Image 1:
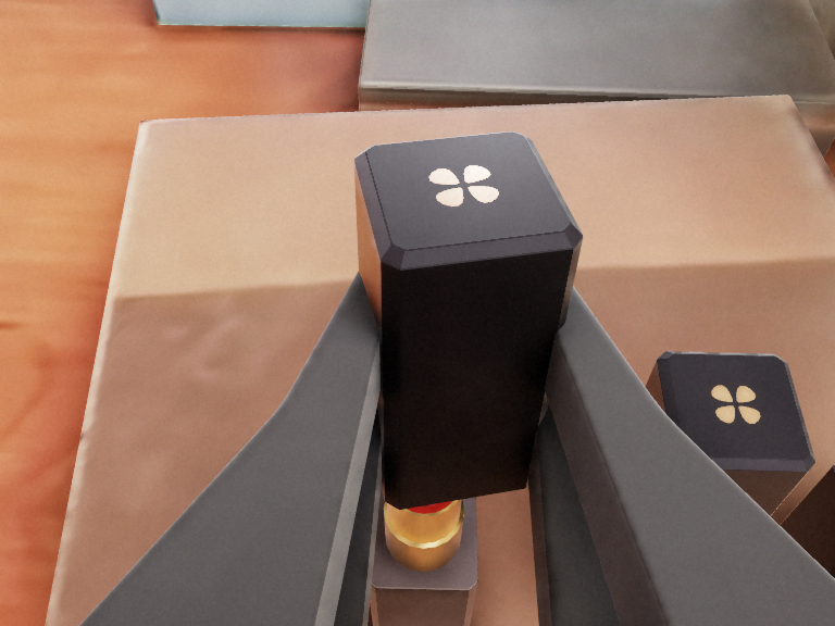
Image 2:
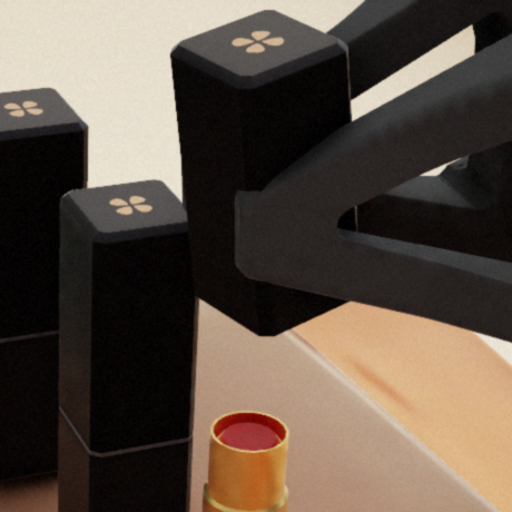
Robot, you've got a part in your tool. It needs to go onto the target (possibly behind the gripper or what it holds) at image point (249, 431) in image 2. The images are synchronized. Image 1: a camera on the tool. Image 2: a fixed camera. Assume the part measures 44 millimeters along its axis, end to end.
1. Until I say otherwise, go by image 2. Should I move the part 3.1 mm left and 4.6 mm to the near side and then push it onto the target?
Not yet. Swing the part's top 7° right and 3° to the far side, pivoting on its leading end. Then make that move, and push it straight on.

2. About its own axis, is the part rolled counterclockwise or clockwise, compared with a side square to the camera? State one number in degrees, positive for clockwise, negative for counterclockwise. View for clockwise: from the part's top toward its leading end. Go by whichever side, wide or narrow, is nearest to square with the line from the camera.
-35

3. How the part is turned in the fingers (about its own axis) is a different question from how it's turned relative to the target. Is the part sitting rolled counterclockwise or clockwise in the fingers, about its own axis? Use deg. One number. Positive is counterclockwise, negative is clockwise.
13
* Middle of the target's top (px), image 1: [424, 479]
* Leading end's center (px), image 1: [445, 437]
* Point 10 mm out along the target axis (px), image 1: [425, 451]
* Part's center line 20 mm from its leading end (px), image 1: [452, 341]
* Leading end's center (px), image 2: [277, 292]
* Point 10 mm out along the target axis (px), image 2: [252, 379]
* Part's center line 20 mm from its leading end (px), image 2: [269, 182]
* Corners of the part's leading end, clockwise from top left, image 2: [189, 292], [289, 248], [367, 293], [265, 340]
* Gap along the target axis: 23.9 mm
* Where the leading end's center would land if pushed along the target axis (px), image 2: [269, 418]
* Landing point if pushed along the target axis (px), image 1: [440, 507]

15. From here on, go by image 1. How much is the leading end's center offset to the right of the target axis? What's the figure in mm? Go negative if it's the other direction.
2.9

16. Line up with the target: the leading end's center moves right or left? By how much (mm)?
2.9 mm left
